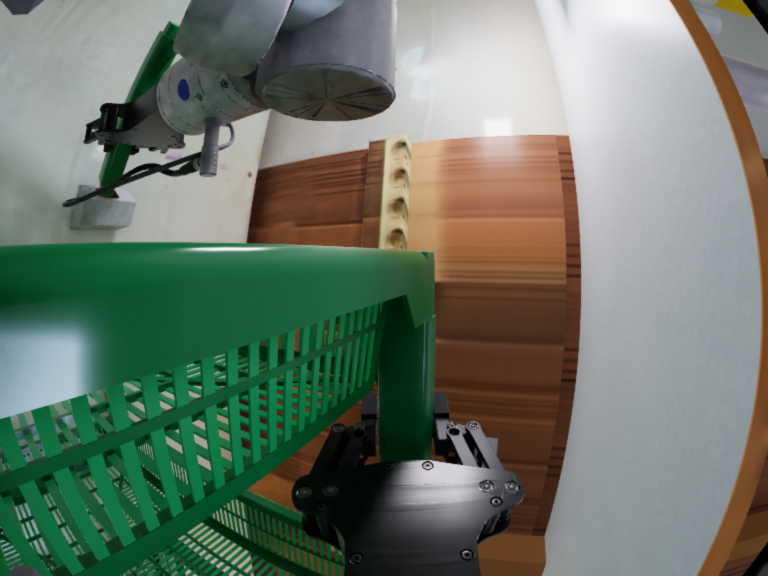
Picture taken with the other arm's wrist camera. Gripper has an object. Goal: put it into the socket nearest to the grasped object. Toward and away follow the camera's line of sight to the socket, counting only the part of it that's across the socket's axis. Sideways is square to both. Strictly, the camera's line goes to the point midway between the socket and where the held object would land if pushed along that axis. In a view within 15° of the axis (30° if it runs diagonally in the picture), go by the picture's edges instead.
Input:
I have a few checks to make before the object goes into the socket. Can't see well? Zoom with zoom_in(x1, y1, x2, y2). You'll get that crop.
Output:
zoom_in(50, 120, 150, 220)
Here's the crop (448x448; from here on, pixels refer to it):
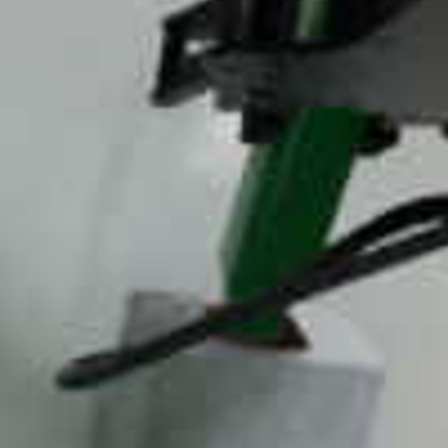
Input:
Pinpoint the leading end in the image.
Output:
(250, 321)
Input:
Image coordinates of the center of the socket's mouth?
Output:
(256, 327)
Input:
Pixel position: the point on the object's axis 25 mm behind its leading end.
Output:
(275, 235)
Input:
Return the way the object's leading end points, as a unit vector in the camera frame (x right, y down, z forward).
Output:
[-0.64, 0.66, 0.39]
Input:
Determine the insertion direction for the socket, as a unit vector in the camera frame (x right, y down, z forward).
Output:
[-0.50, 0.82, 0.28]
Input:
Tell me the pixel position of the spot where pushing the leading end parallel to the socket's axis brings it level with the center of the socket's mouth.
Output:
(244, 341)
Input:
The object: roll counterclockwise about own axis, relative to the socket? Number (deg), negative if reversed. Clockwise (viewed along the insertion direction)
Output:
-2
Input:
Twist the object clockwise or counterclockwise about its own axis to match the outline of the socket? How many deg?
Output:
2° counterclockwise
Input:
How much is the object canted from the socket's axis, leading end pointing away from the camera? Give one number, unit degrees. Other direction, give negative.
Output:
14
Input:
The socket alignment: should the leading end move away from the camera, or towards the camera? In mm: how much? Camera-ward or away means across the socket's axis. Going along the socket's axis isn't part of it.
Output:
Can't tell exactly from this view: probably between 4.0 mm away and 18.0 mm away. A closer look or another angle would help.
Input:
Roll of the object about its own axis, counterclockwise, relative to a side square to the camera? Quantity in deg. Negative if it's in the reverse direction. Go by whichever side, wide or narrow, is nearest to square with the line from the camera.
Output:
19
